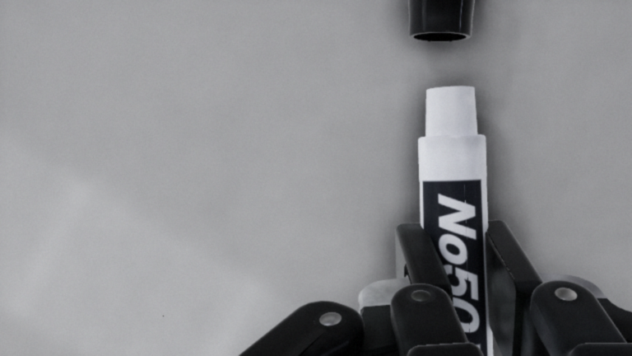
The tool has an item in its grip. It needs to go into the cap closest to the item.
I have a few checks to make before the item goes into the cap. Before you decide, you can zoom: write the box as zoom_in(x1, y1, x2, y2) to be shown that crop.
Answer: zoom_in(270, 0, 580, 310)
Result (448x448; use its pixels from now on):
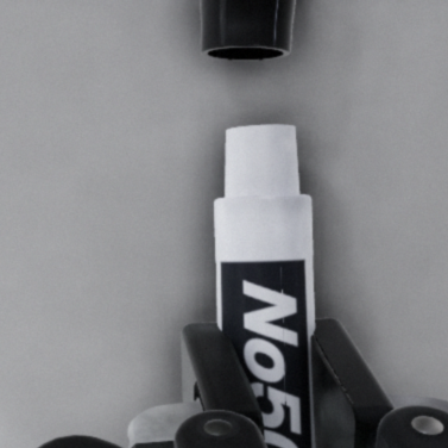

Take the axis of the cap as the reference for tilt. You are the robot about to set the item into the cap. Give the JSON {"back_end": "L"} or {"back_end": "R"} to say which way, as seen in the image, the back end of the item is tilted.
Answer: {"back_end": "R"}

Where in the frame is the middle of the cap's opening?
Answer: (245, 53)

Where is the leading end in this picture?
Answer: (260, 128)

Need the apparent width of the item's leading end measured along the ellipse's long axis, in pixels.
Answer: 70 px

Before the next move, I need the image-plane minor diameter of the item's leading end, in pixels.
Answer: 8 px

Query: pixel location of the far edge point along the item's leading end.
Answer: (259, 132)

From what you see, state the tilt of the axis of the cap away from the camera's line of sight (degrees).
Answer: 80.6 degrees

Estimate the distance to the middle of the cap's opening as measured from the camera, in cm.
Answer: 17.1 cm

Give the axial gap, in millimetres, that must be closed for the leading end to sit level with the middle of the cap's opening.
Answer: 13 mm

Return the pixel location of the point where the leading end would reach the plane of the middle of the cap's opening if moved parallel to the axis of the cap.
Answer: (263, 53)
